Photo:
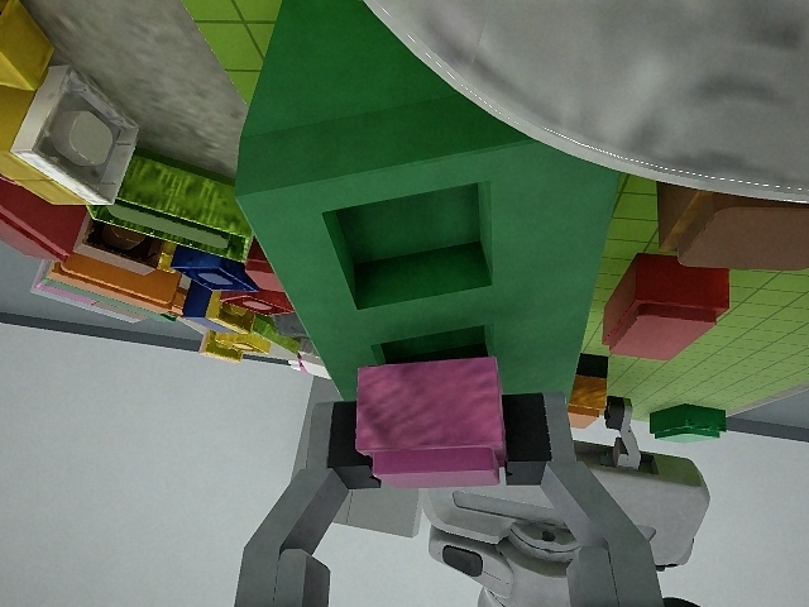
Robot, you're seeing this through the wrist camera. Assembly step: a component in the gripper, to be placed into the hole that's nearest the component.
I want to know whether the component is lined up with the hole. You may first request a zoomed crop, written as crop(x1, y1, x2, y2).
crop(280, 220, 640, 580)
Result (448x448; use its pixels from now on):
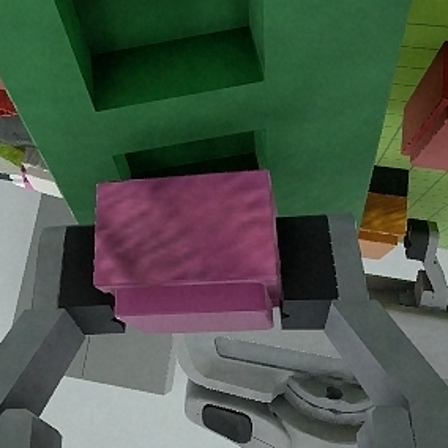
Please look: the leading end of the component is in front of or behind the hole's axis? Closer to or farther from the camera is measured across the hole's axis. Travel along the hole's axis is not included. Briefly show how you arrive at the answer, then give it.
Leading end at x=194, y=201, hole at x=195, y=180
Gap along the axis ≈ 11.8 mm
Pushed straight in, it lands at x=186, y=152
Its miss has a component of 29.2 px toward the viewer
Scale that way ≈ 2.34 px/mm
Offset = 29.2 / 2.34 = 12.5 mm
So: in front
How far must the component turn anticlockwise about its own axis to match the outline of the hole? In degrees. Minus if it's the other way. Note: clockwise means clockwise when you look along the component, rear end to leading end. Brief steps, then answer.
Across its leading end, its midline runs from x=118, y=206 to x=274, y=195
Matched to the hole, that would run from x=117, y=204 to x=274, y=197
So it's rolled about 5° anticlockwise
So: -5
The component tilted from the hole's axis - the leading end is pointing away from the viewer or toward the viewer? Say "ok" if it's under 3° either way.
toward
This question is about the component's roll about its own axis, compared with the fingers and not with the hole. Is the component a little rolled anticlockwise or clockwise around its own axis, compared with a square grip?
anticlockwise
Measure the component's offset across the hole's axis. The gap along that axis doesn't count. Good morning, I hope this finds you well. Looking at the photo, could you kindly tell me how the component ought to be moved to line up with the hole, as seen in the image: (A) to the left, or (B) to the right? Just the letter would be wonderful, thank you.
B
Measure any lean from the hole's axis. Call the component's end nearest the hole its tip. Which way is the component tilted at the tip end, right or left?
Right
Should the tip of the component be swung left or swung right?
It should be swung left.
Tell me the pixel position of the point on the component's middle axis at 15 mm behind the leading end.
x=197, y=276
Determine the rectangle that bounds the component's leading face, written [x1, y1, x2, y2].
[96, 168, 278, 226]
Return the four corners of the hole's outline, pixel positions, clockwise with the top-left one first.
x=111, y=155, x=265, y=128, x=267, y=200, x=137, y=223
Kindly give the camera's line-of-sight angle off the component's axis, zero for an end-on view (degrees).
73°
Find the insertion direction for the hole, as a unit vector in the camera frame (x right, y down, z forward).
[-0.12, -0.80, 0.59]
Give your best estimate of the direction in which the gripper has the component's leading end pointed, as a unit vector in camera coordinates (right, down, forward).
[-0.01, -0.90, 0.43]
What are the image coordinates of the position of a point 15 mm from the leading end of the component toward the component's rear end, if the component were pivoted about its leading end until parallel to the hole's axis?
x=206, y=270
